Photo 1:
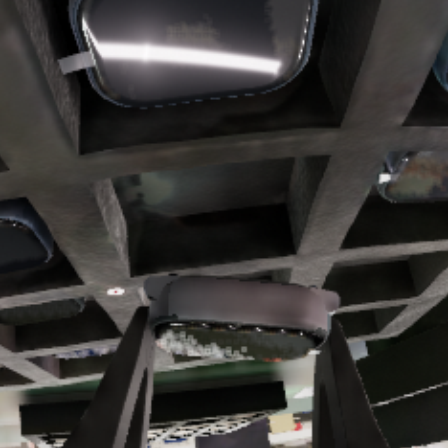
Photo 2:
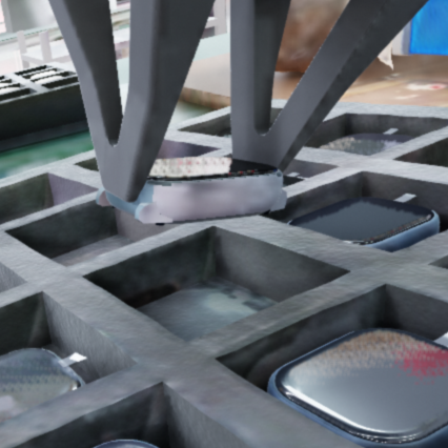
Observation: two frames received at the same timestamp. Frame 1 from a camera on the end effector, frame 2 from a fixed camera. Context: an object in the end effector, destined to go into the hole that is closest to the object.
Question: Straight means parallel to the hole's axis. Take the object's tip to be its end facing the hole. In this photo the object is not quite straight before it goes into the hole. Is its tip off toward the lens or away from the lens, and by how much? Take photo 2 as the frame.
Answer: Toward the lens, 8°
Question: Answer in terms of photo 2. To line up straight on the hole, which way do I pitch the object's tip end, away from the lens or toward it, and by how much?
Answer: Away from the lens, 8°
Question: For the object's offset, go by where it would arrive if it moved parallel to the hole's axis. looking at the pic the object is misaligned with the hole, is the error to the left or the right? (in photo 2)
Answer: to the left
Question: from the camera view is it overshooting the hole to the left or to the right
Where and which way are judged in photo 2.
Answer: to the left
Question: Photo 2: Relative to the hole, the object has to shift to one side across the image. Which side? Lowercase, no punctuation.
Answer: right
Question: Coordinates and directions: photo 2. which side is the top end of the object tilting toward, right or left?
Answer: right
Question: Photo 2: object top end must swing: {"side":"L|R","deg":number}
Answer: {"side":"L","deg":9}
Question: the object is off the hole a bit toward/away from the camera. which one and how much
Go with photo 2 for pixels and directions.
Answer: toward, 2.8 mm
